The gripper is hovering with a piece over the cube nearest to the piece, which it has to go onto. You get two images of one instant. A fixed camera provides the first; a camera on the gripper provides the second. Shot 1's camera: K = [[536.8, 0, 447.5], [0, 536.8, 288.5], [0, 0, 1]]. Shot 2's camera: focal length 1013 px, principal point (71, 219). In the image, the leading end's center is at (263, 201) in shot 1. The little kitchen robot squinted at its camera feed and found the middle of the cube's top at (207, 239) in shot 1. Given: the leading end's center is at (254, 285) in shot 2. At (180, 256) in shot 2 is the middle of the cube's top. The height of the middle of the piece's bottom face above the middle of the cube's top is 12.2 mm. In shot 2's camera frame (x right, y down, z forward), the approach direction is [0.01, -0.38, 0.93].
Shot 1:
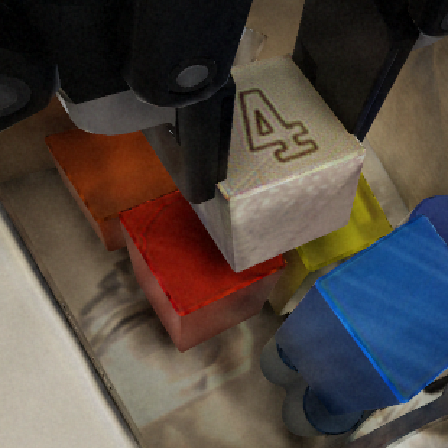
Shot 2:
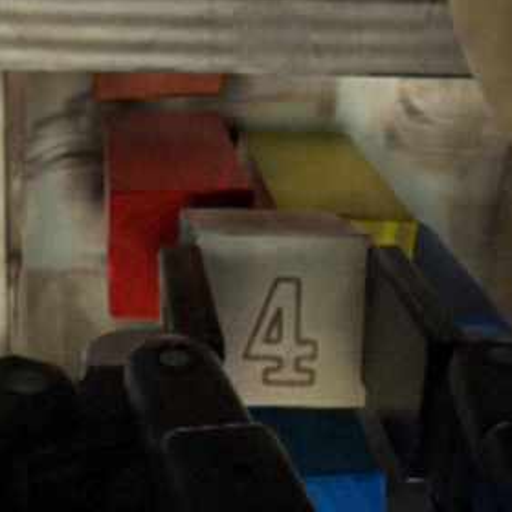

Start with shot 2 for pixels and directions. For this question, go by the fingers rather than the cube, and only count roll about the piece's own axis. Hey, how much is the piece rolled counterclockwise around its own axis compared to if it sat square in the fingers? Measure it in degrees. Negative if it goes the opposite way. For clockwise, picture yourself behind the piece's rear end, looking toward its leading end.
-1.1
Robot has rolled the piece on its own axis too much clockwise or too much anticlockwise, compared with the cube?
clockwise
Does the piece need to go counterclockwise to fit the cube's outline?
Yes
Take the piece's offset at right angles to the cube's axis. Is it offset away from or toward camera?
Away
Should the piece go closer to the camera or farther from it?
Closer
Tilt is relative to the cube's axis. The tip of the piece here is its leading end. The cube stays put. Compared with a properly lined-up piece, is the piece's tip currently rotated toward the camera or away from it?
The tip is rotated 13.3° away from the camera.
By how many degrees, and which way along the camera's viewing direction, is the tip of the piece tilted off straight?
13.3° away from the camera
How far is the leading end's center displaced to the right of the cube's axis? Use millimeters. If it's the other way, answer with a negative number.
12
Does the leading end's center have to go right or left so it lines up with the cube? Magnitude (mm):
Left, 12 mm
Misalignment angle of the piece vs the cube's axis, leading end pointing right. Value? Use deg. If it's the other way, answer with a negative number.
-3.8
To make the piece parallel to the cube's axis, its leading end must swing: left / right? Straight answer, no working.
Right
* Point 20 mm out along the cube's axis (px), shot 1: (210, 207)
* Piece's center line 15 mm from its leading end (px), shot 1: (263, 160)
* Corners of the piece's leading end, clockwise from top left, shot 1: (171, 176), (287, 139), (349, 225), (235, 275)
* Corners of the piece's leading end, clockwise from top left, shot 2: (179, 207), (335, 210), (326, 360), (174, 357)
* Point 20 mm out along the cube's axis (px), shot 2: (189, 301)
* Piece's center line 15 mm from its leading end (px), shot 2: (267, 302)
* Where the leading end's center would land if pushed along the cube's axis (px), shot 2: (244, 258)
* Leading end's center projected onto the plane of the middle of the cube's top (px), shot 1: (257, 220)
